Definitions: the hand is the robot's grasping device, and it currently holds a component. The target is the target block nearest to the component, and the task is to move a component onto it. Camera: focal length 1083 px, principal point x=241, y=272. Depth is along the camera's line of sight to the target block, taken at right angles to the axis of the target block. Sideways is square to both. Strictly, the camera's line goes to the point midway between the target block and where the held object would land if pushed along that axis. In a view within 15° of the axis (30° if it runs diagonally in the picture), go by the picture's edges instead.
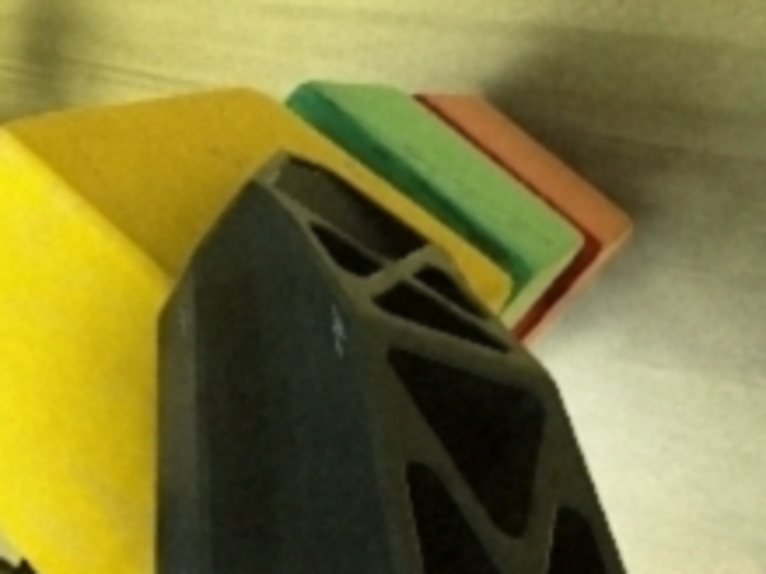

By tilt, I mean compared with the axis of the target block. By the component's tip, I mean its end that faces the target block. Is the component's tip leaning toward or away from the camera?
It's leaning toward the camera.
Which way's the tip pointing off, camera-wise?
Toward the camera.
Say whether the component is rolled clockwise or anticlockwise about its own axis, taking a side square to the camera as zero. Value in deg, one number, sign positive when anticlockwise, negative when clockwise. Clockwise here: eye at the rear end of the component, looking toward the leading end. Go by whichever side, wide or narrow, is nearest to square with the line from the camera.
33
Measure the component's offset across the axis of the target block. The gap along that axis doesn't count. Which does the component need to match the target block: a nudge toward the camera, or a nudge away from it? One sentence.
It needs a nudge away from the camera.
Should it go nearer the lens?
No
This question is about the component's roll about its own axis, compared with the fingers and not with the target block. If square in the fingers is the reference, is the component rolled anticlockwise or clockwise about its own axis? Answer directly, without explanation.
Anticlockwise
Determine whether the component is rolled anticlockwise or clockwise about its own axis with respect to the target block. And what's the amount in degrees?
Anticlockwise, 6°
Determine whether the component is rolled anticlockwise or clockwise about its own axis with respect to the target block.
Anticlockwise
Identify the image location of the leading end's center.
x=310, y=307
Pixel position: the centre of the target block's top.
x=322, y=287
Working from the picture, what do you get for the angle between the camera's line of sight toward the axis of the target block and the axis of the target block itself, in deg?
24°
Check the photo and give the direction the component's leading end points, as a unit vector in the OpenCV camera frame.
[0.63, -0.22, 0.74]
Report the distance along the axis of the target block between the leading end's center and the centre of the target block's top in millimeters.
13.8 mm
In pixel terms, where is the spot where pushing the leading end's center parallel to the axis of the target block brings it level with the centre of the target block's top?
x=352, y=290
